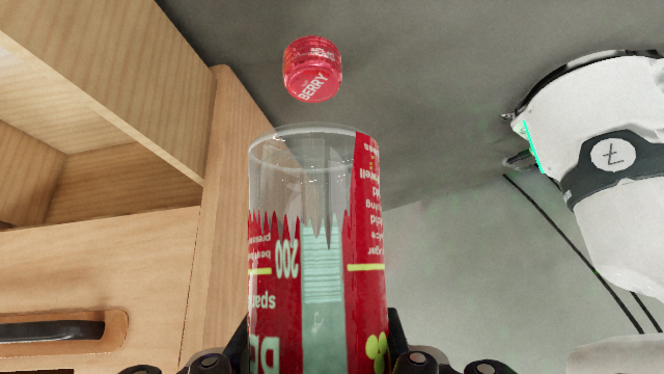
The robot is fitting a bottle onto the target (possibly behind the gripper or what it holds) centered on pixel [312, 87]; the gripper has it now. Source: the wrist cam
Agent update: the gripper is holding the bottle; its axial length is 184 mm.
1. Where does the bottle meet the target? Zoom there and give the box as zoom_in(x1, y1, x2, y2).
zoom_in(110, 20, 460, 370)
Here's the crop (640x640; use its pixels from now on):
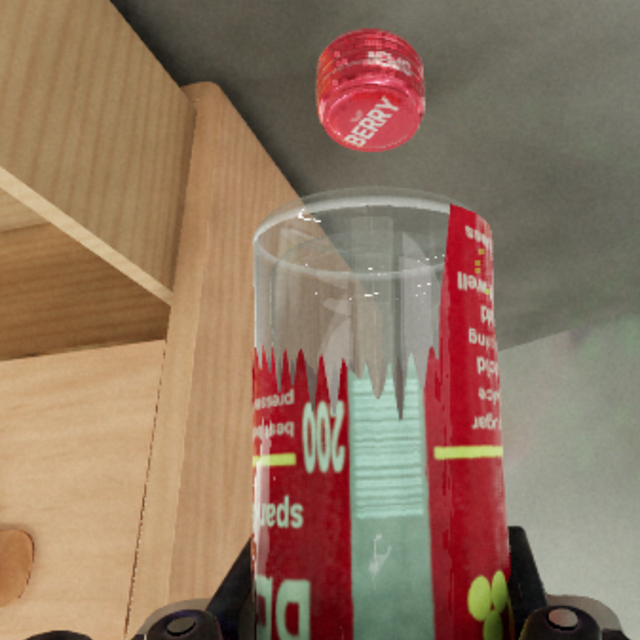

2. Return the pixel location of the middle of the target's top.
(371,123)

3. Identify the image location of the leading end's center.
(372,226)

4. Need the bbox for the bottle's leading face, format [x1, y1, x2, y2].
[262, 181, 480, 259]

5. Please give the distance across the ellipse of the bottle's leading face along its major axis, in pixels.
218

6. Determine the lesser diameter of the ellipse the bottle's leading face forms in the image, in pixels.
77

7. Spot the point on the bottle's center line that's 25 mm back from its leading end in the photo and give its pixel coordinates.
(375,332)

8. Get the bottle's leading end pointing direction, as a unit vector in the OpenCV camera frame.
[-0.04, -0.97, 0.23]

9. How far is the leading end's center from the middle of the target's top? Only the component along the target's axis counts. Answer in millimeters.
32 mm

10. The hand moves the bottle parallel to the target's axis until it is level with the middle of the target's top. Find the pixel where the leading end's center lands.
(370,117)

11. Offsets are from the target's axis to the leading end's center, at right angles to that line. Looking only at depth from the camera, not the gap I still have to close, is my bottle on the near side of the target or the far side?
It's on the near side.

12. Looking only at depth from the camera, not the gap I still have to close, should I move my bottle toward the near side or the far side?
Toward the far side.

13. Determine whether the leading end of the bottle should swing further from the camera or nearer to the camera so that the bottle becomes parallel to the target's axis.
further

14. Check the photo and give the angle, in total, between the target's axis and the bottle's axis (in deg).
11
